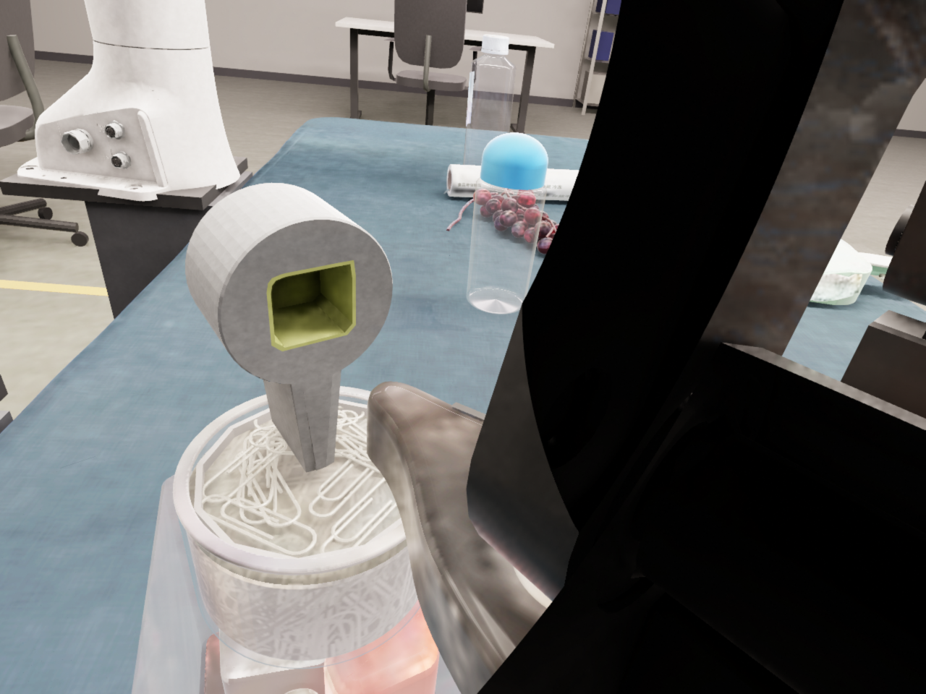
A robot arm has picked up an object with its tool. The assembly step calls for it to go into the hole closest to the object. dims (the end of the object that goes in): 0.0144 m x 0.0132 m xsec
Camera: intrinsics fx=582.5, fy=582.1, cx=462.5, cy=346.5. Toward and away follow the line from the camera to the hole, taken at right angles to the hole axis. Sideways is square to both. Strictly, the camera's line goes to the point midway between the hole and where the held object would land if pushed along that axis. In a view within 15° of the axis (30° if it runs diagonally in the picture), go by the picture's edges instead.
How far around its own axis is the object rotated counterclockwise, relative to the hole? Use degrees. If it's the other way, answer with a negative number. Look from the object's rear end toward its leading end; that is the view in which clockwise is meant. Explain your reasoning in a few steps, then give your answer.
Across its leading end, its midline runs from (362, 417) to (392, 406)
Matched to the hole, that would run from (362, 418) to (392, 405)
So it's rolled about 1° clockwise
Answer: -1

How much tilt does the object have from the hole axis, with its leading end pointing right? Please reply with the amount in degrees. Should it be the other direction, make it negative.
-5

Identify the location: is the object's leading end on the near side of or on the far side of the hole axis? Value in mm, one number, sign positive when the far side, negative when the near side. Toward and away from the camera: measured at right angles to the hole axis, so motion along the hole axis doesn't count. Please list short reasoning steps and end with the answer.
Leading end at (377, 411), hole at (314, 306)
Gap along the axis ≈ 28.7 mm
Pushed straight in, it lands at (307, 333)
Its miss has a component of 15.3 px to the far side
Scale that way ≈ 4.2 px/mm
Offset = 15.3 / 4.2 = 3.6 mm
Answer: 3.6

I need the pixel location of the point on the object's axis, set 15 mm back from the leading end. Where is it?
(433, 461)

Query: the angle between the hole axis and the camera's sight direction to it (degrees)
35

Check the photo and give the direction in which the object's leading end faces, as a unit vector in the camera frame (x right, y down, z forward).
[-0.65, -0.42, 0.63]

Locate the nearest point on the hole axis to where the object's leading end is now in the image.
(387, 381)

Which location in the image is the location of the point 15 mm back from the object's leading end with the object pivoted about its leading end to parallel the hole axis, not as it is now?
(427, 466)
